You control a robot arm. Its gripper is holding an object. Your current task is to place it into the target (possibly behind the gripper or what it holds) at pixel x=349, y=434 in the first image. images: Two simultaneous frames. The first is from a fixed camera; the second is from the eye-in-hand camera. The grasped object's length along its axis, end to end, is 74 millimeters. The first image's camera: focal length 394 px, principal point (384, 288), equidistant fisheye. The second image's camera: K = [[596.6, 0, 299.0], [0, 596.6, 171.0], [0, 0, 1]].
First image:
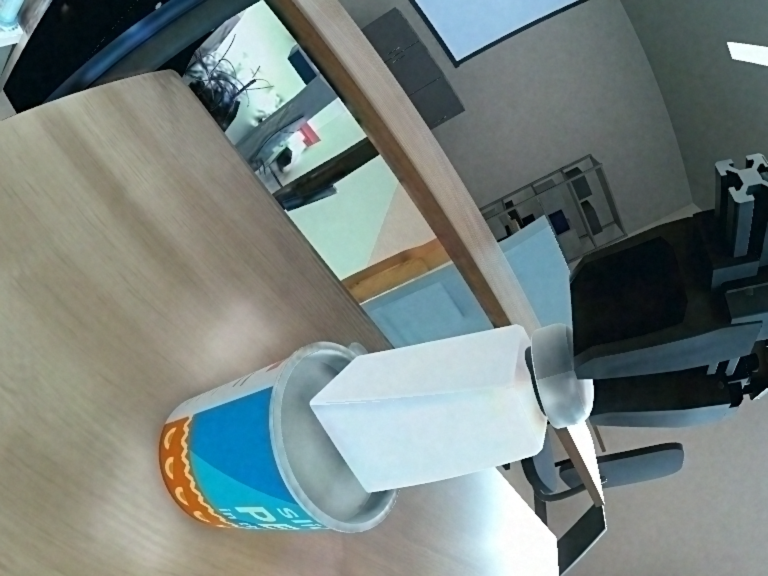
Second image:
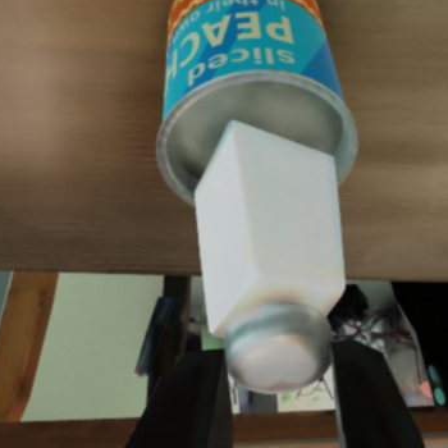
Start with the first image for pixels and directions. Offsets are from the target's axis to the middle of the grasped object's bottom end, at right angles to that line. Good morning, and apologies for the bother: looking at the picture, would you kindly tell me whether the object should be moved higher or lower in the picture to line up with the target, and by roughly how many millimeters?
Lower, by 3.4 mm
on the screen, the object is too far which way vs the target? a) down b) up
b
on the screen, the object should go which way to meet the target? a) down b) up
a
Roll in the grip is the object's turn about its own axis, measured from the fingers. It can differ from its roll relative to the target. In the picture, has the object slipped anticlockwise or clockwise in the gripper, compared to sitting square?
clockwise
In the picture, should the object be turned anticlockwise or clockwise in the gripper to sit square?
anticlockwise
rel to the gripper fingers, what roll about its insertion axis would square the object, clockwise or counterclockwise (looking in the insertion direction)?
counterclockwise
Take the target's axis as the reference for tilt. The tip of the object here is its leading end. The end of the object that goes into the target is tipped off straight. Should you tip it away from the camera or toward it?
toward
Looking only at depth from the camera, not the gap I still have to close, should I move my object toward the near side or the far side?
Toward the near side.
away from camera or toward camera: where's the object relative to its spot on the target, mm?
away from camera, 1.6 mm
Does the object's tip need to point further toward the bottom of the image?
Yes
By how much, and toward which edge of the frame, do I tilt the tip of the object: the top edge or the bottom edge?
5° toward the bottom edge
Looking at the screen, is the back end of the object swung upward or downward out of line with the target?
downward
